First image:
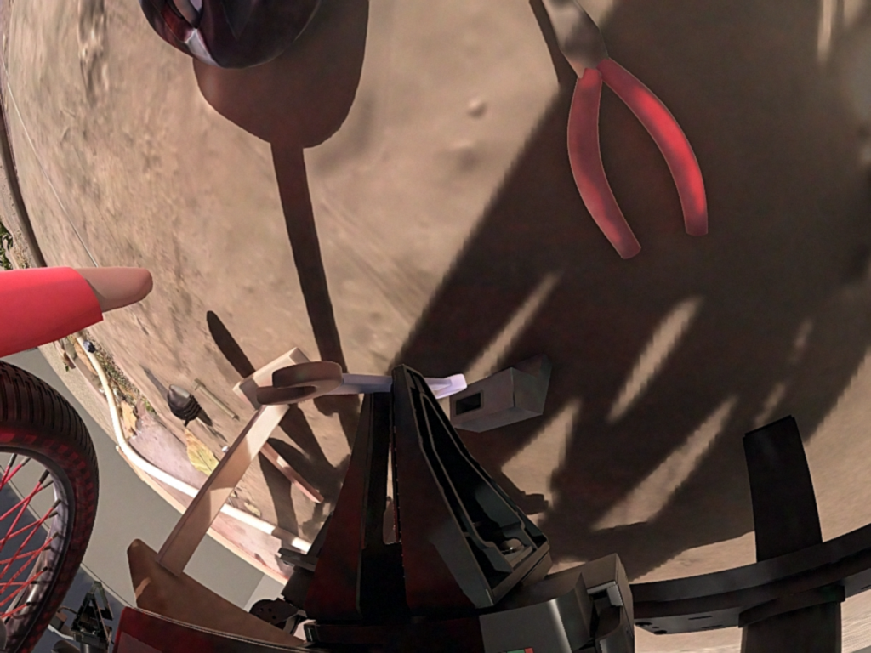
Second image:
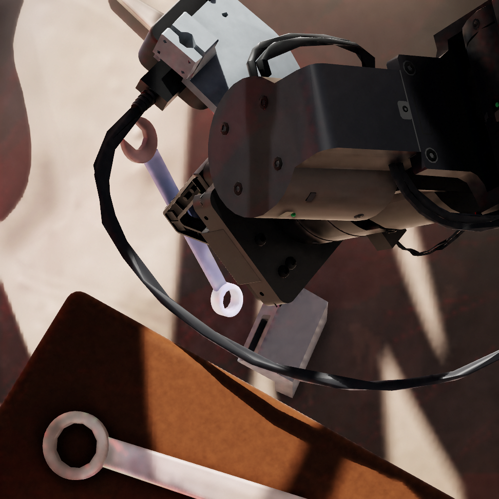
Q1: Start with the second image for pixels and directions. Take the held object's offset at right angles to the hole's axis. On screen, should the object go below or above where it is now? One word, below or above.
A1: below
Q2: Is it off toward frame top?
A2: Yes
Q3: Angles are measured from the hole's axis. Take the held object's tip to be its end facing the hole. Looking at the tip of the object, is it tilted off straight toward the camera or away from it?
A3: Away
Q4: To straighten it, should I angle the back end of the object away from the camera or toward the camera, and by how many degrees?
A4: Away from the camera, 15 degrees
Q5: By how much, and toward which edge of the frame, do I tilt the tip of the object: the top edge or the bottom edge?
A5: 27° toward the top edge
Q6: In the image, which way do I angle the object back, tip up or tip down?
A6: Tip up
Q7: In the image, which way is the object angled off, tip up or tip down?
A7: Tip down
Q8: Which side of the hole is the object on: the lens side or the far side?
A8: the far side
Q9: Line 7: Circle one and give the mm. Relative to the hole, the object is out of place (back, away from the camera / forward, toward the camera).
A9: Back, away from the camera, 6 mm
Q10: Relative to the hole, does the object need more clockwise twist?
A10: Yes.
